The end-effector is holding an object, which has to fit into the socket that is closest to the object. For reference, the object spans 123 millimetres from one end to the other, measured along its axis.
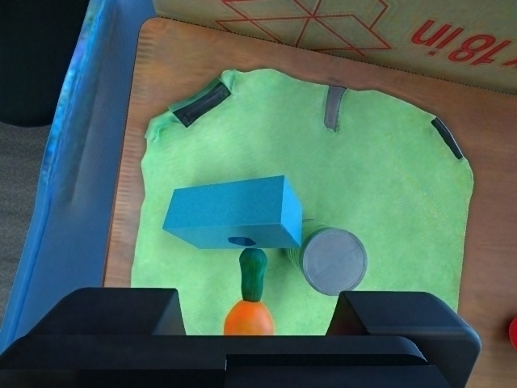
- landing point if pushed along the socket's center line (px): (254, 239)
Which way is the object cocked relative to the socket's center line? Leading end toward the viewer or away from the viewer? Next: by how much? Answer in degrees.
toward, 15 degrees
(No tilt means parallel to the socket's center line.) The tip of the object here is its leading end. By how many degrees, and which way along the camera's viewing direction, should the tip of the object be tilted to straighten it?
15° away from the camera
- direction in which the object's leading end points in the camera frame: [0.05, -0.97, 0.22]
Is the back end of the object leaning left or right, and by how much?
Right, 5°
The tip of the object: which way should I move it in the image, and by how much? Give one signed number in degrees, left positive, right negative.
-5°
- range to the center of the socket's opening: 16.7 cm
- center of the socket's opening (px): (241, 241)
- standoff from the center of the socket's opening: 6 mm
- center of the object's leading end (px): (253, 248)
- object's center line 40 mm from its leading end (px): (249, 318)
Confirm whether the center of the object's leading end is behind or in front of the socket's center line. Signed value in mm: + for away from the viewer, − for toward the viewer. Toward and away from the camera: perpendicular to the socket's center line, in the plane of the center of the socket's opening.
-8
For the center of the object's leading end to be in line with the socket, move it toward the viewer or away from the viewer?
away
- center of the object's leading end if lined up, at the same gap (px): (240, 250)
